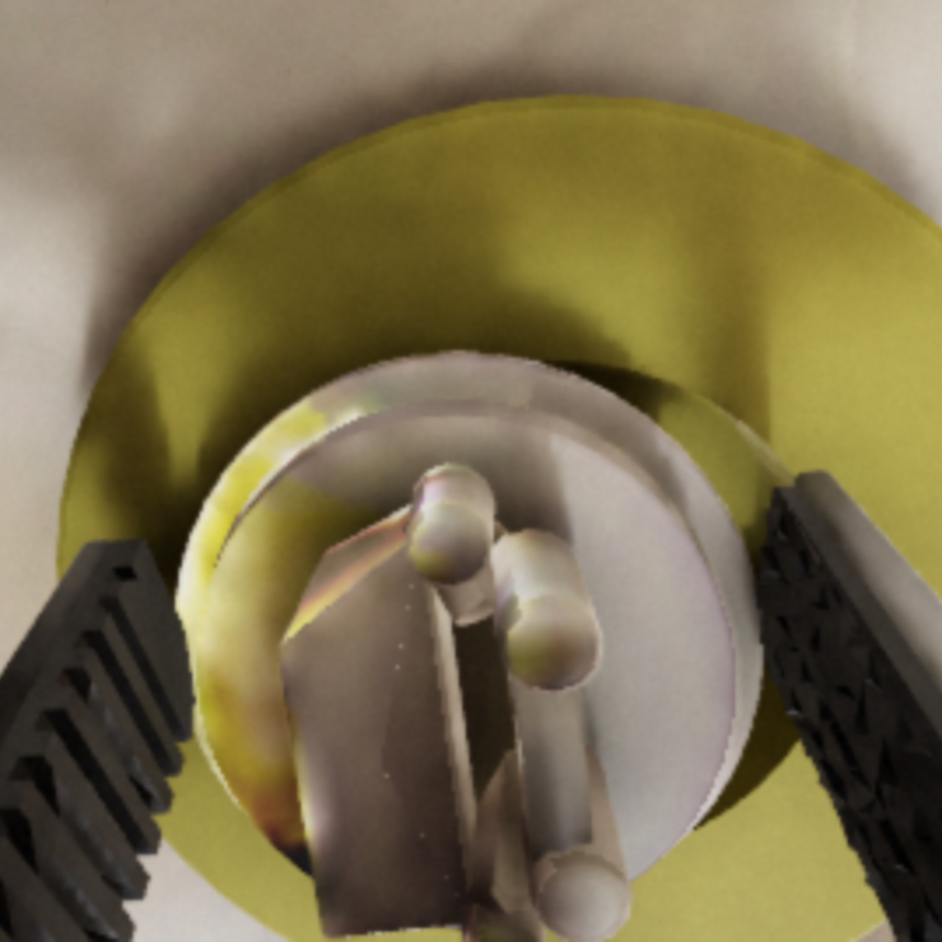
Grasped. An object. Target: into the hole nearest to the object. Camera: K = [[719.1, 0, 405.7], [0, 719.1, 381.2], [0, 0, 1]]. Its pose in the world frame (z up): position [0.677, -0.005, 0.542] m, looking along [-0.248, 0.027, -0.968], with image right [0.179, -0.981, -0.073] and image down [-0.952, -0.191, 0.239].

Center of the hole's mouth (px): (545, 634)
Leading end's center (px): (458, 631)
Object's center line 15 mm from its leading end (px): (456, 697)
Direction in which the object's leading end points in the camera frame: [0.09, -0.10, 0.99]
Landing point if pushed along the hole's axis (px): (458, 607)
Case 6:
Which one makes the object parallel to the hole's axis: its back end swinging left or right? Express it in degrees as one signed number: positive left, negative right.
0
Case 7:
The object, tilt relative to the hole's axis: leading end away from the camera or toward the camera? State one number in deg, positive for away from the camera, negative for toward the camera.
8
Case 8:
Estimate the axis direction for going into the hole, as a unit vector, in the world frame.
[0.00, 0.00, -1.00]
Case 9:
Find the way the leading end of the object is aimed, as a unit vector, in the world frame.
[-0.14, -0.04, -0.99]
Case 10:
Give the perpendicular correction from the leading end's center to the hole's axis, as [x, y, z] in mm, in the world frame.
[-1.3, -11.5, 0.0]
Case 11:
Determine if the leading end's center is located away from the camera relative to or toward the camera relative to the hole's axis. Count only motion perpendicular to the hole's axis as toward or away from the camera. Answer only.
Toward
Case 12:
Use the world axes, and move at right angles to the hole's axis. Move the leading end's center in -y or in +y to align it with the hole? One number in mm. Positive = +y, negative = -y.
-11.5
